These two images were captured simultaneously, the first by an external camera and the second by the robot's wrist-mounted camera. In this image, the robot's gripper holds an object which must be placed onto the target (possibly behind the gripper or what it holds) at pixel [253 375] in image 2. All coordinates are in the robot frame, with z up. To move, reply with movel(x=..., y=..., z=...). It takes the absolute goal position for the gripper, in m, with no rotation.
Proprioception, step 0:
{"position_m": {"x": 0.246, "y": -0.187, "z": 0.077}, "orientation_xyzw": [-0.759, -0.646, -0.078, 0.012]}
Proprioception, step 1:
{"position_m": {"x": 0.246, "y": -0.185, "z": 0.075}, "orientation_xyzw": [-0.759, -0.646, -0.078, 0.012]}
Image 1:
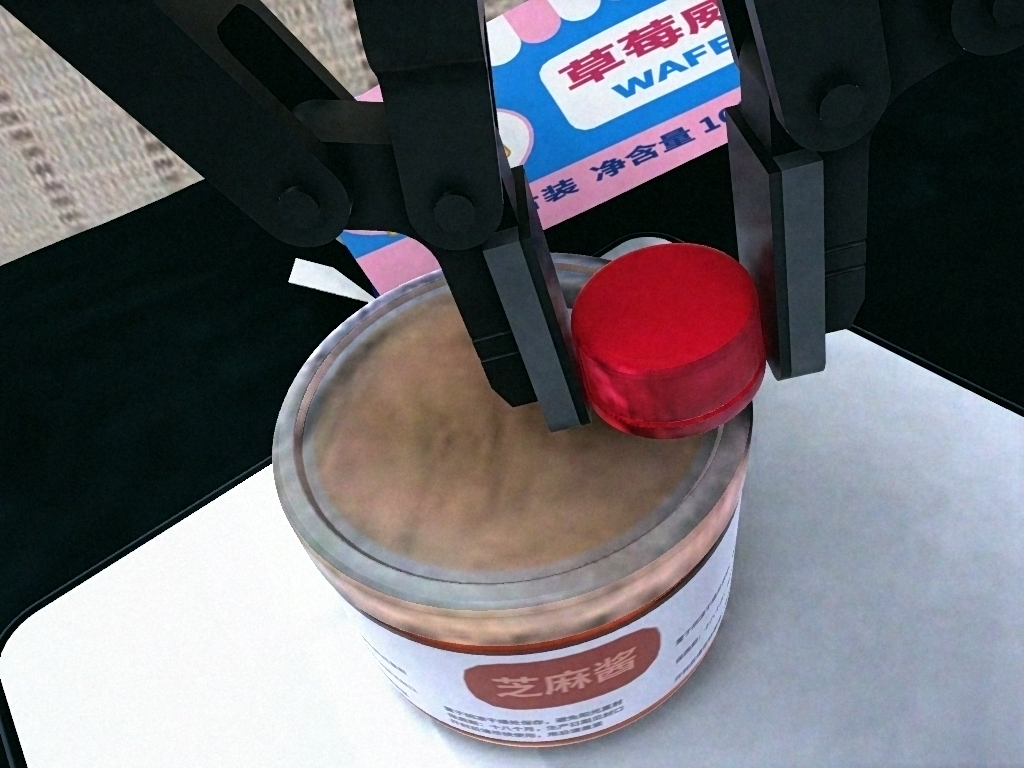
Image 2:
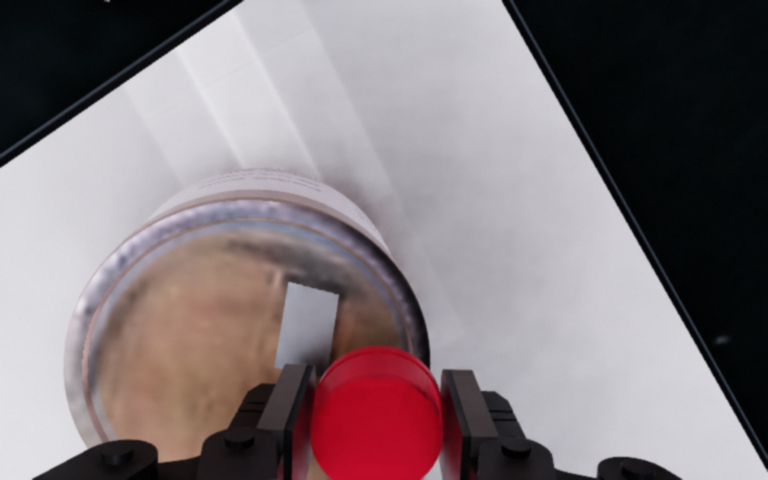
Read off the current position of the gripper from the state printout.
{"x": 0.246, "y": -0.185, "z": 0.075}

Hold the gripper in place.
movel(x=0.246, y=-0.185, z=0.075)

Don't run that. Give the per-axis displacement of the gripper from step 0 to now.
{"x": 0.000, "y": 0.002, "z": -0.002}
